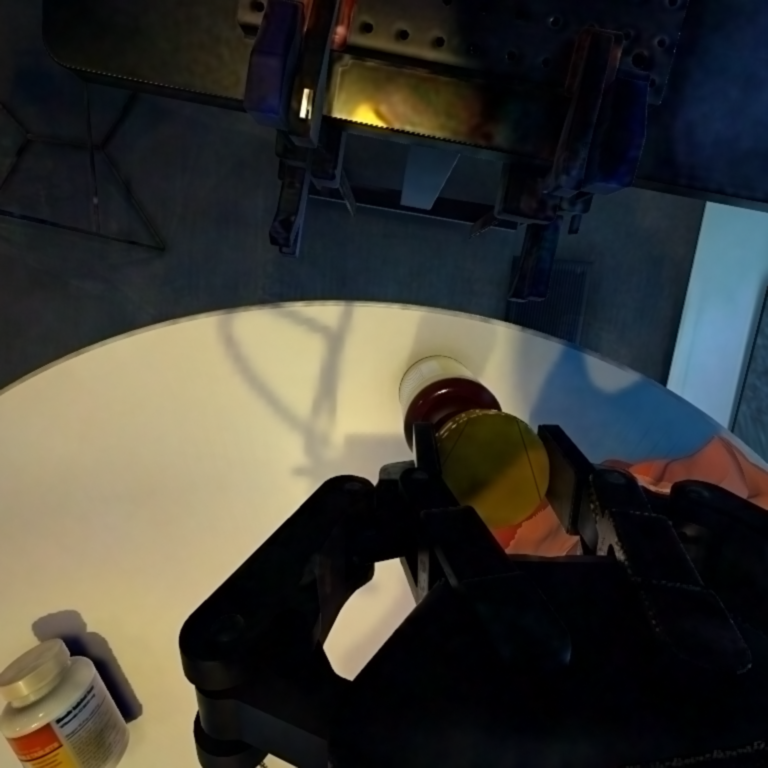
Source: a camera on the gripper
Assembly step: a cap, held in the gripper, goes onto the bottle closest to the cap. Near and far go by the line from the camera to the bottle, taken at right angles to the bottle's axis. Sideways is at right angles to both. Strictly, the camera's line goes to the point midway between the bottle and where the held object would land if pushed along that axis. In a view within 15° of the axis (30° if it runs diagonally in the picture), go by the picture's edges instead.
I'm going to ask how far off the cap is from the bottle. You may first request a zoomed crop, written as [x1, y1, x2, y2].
[360, 310, 590, 540]
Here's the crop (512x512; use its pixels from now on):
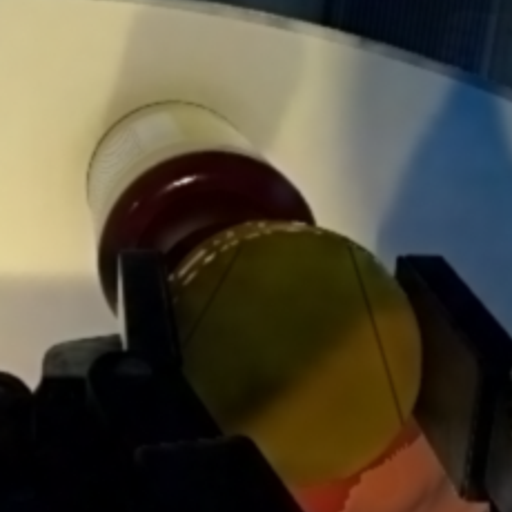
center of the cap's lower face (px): [272, 339]
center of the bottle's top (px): [230, 302]
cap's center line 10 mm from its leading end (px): [285, 353]
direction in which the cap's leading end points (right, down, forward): [0.01, -0.04, 1.00]
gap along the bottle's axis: 29.2 mm
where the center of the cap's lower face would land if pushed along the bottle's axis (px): [239, 281]
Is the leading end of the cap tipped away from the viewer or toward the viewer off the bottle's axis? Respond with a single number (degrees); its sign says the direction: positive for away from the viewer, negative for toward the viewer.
8.9
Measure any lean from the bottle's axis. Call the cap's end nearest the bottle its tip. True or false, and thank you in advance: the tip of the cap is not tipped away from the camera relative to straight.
False
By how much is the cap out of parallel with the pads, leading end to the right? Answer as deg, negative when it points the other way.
-0.7
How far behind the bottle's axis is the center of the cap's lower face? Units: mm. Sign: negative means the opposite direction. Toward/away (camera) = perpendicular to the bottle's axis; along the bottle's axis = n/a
-3.0
